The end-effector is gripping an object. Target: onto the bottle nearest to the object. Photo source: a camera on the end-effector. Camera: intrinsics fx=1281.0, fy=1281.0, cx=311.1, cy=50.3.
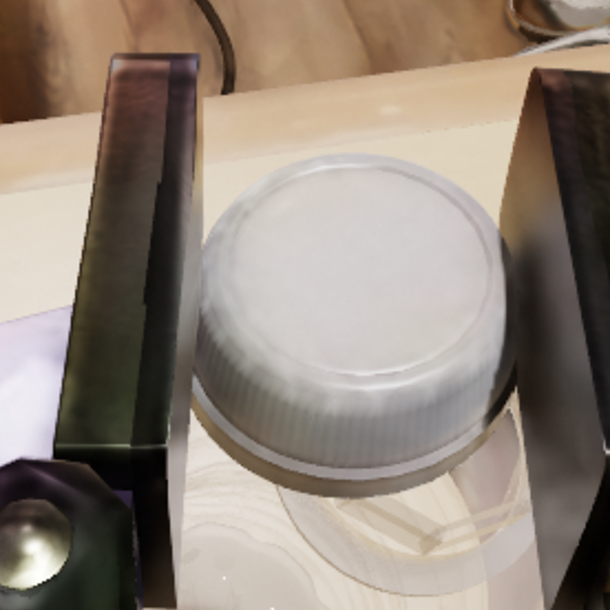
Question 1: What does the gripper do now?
Swing the object's top 8 degrees right and 14 degrees down in the image, pivoting on its leading end. Shift the object 13 mm right. Then slide it straight on.
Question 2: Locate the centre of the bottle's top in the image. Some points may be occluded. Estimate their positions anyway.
(442, 408)
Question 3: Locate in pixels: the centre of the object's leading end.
(349, 342)
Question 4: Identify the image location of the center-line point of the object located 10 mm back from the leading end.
(357, 274)
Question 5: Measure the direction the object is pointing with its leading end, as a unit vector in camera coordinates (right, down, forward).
[-0.05, 0.72, 0.69]
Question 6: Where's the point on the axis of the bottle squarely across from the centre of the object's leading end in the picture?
(490, 356)
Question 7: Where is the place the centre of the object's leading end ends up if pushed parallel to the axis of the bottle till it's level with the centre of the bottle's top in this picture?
(315, 396)
